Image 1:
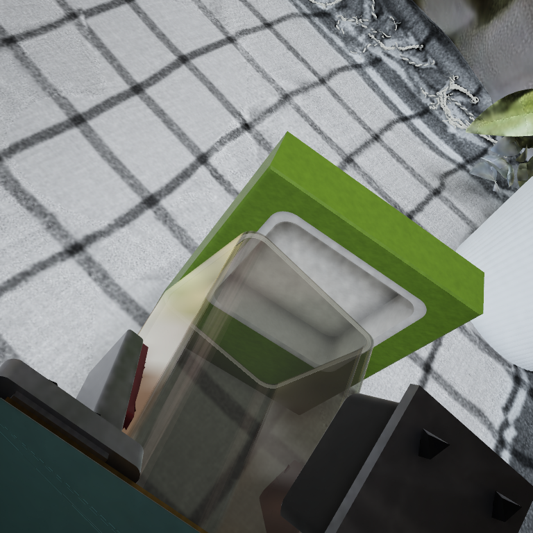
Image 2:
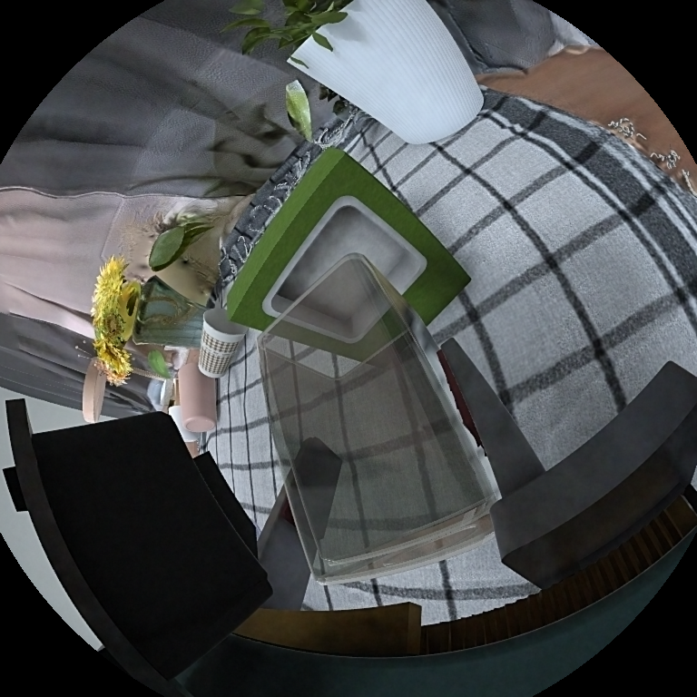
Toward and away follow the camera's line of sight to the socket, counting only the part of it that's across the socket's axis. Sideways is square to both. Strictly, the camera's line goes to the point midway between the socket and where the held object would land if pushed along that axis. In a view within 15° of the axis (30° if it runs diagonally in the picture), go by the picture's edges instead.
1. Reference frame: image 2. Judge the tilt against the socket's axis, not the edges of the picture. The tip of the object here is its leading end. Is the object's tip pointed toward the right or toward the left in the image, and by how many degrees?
Toward the right, 4°
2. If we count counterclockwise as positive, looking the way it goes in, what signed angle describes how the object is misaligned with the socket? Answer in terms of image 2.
-10°
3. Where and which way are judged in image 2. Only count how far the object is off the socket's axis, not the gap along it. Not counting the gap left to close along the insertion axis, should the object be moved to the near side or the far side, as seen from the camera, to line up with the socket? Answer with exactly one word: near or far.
near
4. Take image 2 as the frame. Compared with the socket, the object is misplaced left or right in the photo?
Left
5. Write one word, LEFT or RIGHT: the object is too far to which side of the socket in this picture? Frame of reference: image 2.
LEFT
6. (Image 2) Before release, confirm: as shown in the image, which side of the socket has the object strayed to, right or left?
Left
